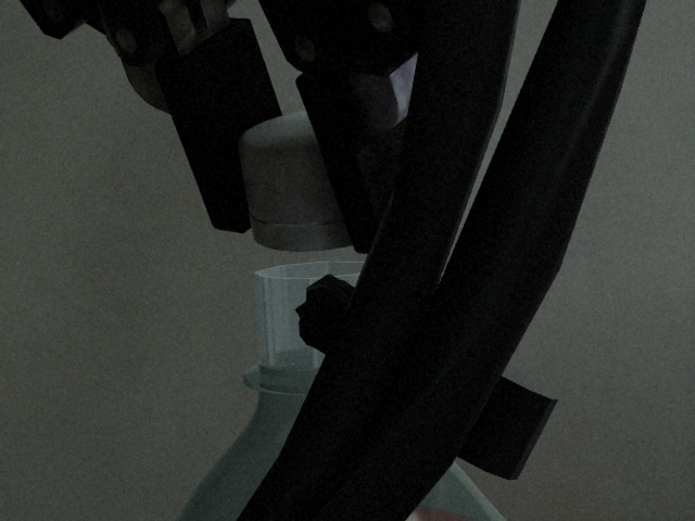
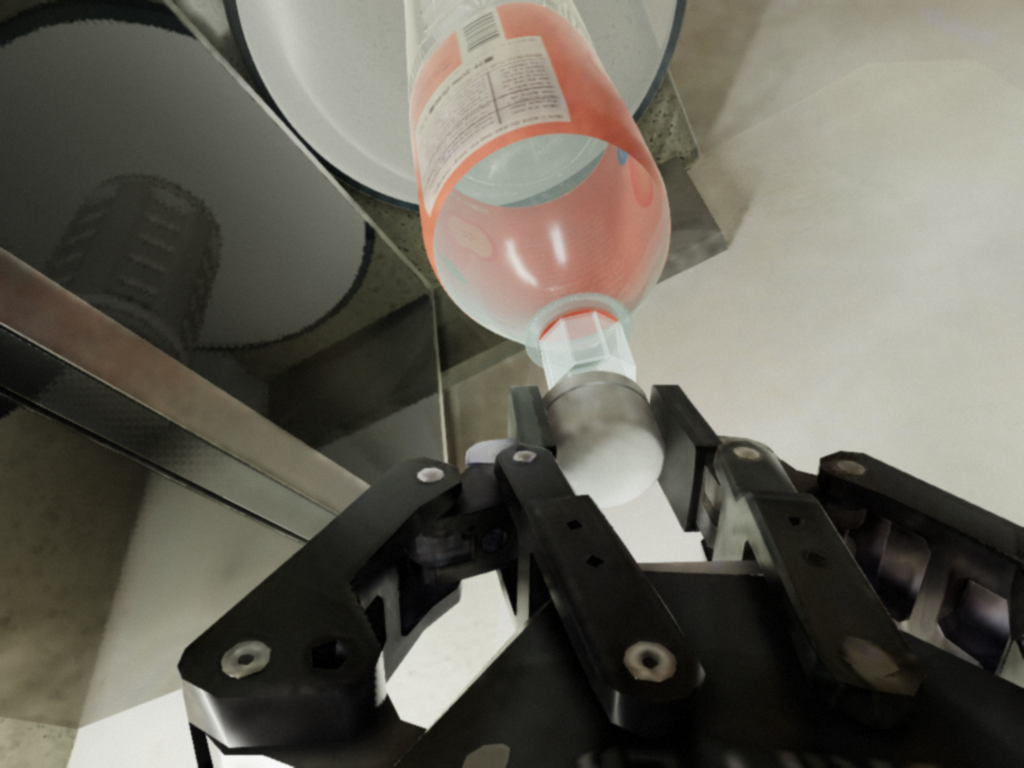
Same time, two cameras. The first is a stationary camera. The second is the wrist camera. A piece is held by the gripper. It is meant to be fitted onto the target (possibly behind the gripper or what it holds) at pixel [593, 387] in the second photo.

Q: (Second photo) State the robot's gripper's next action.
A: Tilt the piece's rear end 13 degrees further from the camera, pivoting on its leading end. Shift the piece 2.5 mm to the right and 1.7 mm nearer to the camera. Then slide it straight on.
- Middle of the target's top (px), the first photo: [319, 269]
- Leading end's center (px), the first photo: [332, 224]
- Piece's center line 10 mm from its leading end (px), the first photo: [324, 175]
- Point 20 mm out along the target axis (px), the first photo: [313, 166]
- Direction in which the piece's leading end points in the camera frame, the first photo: [0.15, 0.93, 0.33]
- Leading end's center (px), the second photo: [591, 417]
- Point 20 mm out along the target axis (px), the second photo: [609, 445]
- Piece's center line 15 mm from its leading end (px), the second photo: [602, 454]
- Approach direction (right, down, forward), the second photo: [-0.13, -0.74, 0.66]
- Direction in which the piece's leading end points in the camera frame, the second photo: [-0.07, -0.58, 0.81]
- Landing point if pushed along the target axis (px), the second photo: [585, 393]
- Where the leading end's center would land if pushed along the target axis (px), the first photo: [334, 268]
